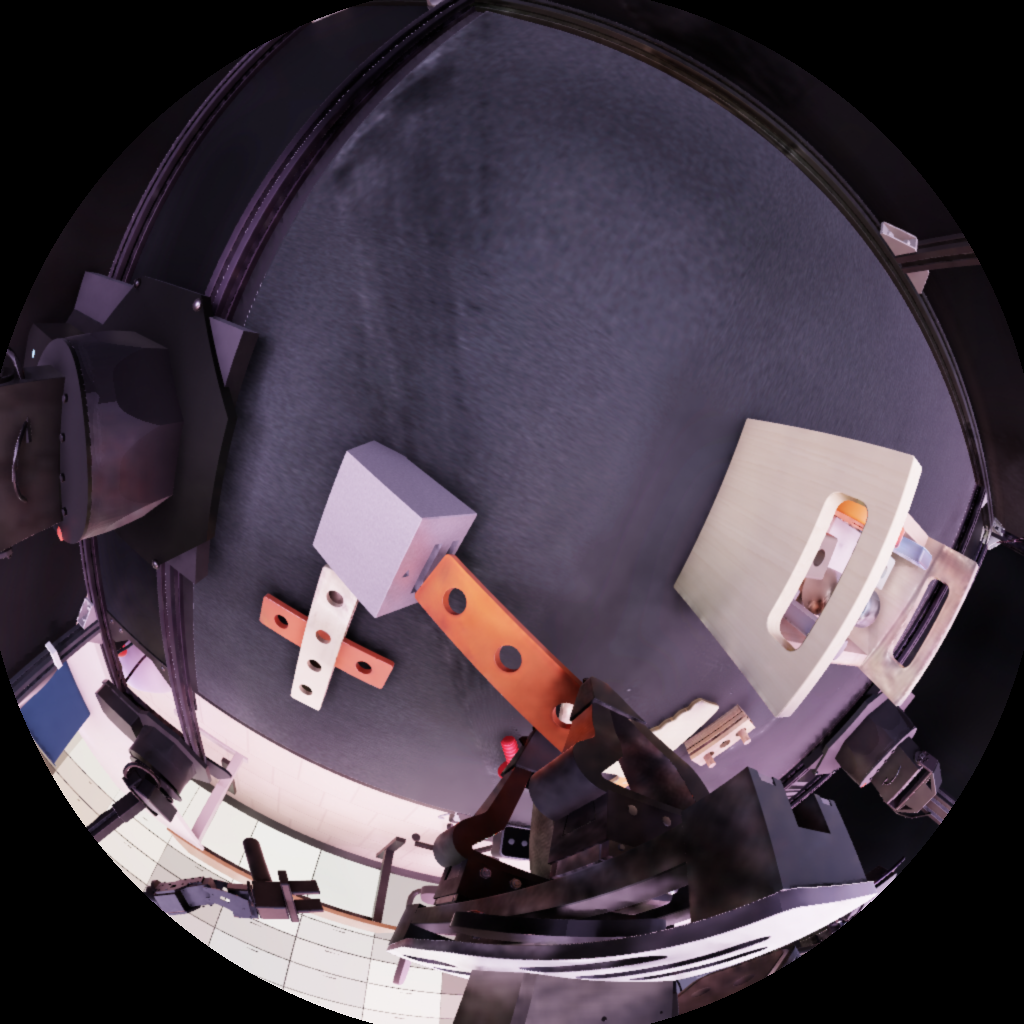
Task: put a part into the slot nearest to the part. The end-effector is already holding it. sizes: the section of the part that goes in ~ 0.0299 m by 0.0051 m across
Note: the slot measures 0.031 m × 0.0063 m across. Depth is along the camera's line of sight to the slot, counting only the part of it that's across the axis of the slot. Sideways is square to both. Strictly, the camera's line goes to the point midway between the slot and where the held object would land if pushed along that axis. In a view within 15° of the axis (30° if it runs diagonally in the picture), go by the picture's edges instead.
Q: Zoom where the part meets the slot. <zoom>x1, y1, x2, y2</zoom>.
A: <zoom>410, 440, 710, 740</zoom>
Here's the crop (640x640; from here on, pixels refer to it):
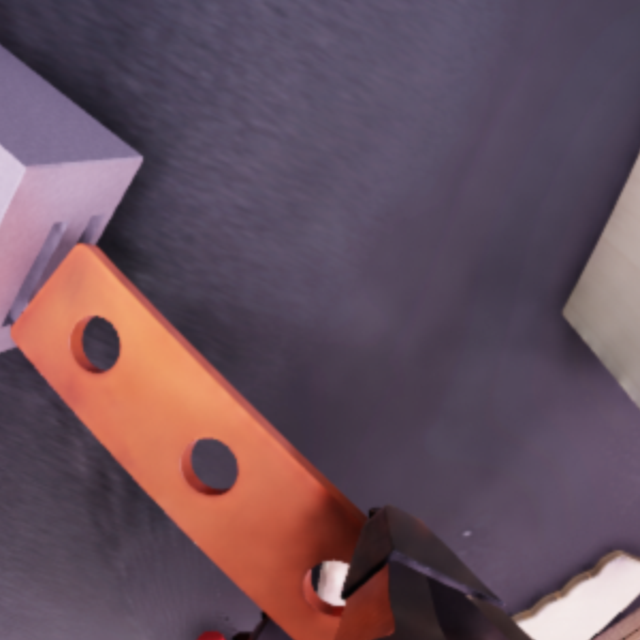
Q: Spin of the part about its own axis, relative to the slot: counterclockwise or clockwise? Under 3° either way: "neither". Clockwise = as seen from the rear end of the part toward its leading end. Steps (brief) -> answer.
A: Across its leading end, its midline runs from (13, 331) to (84, 239)
Matched to the slot, that would run from (19, 330) to (78, 240)
So it's rolled about 9° clockwise
Answer: clockwise
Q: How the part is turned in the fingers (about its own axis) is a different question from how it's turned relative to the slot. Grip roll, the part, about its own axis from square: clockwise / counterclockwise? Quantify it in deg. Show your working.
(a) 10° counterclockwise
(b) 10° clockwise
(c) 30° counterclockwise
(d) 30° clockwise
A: Across its leading end, its midline runs from (13, 331) to (84, 239)
Square in the fingers, that would run from (20, 330) to (78, 240)
So it's rolled about 10° clockwise
Answer: b
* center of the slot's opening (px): (34, 275)
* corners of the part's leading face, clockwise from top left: (78, 239), (90, 239), (19, 330), (6, 332)
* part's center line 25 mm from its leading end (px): (119, 366)
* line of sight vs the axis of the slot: 66°
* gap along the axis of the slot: 4.4 mm
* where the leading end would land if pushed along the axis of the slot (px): (34, 274)
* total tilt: 6°
